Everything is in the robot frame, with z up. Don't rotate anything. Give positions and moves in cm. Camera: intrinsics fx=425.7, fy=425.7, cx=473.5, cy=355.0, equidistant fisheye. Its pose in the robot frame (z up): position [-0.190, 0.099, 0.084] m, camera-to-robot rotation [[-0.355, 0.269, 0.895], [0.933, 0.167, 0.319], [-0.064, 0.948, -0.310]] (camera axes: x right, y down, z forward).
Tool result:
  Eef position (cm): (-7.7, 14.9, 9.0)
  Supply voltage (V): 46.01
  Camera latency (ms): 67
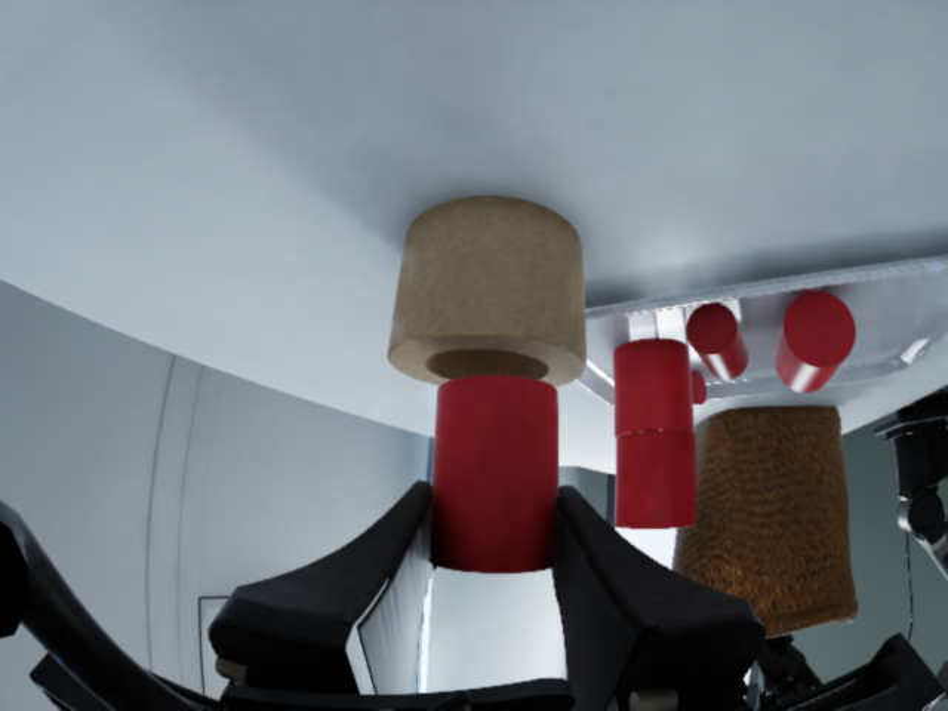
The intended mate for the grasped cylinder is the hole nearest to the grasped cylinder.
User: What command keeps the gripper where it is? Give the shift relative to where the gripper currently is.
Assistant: (0.0, 0.0, 0.0)
